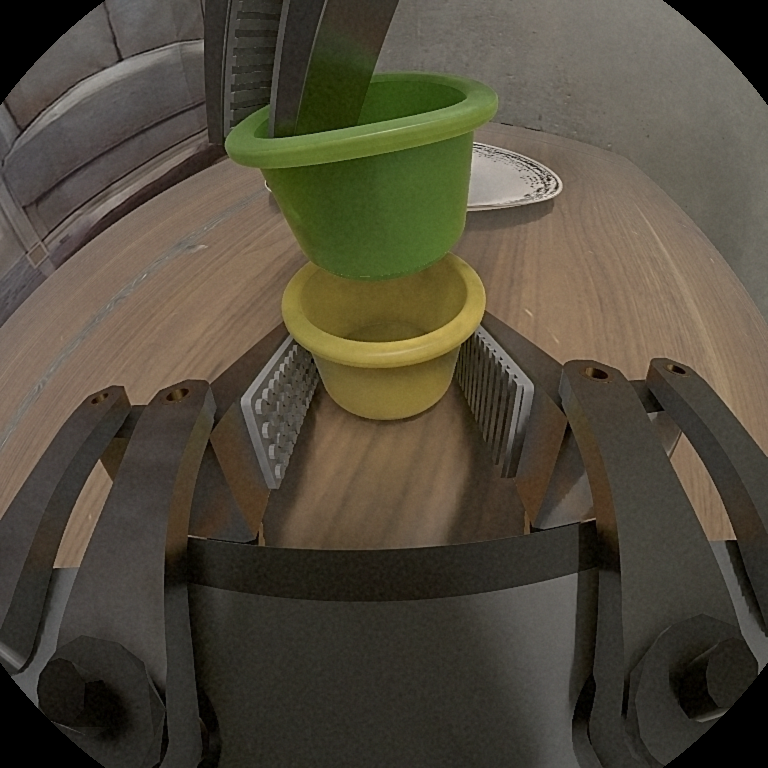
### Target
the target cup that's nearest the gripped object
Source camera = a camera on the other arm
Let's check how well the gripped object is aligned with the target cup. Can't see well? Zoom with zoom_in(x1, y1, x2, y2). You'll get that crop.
zoom_in(140, 20, 580, 460)
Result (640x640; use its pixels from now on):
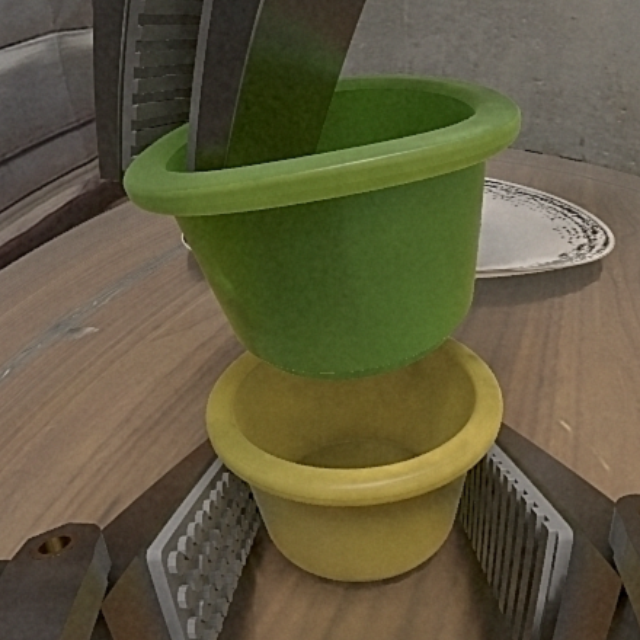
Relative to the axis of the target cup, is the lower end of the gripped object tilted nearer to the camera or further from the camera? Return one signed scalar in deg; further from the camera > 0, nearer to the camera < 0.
12
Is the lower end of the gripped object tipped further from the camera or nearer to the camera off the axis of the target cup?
Further
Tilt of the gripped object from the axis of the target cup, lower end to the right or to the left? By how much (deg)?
6 deg right
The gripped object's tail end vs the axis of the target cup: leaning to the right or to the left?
Left
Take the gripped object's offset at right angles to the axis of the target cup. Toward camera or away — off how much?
1.8 mm away from the camera.
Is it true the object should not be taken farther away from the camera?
Yes
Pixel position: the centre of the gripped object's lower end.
(352, 304)
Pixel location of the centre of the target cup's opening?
(352, 381)
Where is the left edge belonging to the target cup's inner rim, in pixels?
(231, 391)
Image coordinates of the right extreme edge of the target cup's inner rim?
(474, 377)
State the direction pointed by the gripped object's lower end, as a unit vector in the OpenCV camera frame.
[0.14, 0.44, 0.89]
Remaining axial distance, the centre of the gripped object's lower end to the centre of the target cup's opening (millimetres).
14.7 mm
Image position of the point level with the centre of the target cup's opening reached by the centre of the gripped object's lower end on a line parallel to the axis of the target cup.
(356, 376)
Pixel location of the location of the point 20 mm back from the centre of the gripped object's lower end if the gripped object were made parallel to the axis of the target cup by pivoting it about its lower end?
(345, 190)
